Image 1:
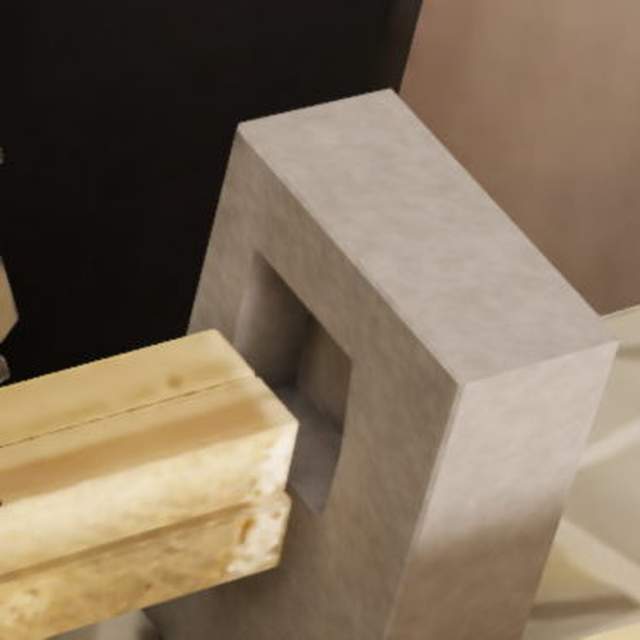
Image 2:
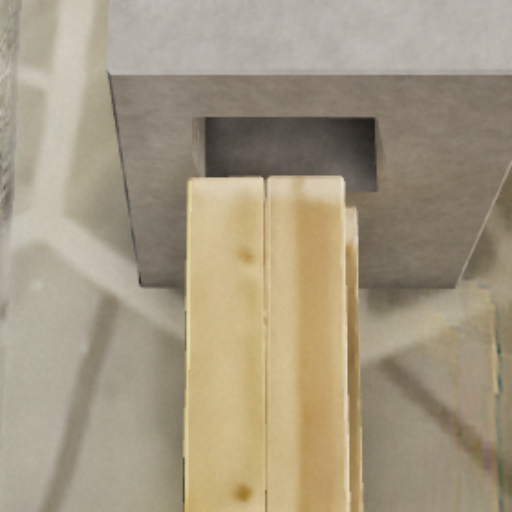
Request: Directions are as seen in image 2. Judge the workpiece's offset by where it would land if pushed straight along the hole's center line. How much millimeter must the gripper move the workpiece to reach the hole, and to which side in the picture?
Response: 2 mm to the right

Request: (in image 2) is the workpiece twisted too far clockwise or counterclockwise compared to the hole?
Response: counterclockwise

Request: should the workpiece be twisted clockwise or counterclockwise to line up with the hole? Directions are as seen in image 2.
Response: clockwise

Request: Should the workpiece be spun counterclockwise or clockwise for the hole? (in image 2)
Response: Clockwise

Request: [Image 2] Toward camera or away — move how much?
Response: 13 mm toward the camera.

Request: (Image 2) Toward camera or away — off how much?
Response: 13 mm away from the camera.

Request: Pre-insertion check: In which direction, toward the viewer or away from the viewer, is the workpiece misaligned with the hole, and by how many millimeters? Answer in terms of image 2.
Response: Away from the viewer, 13 mm
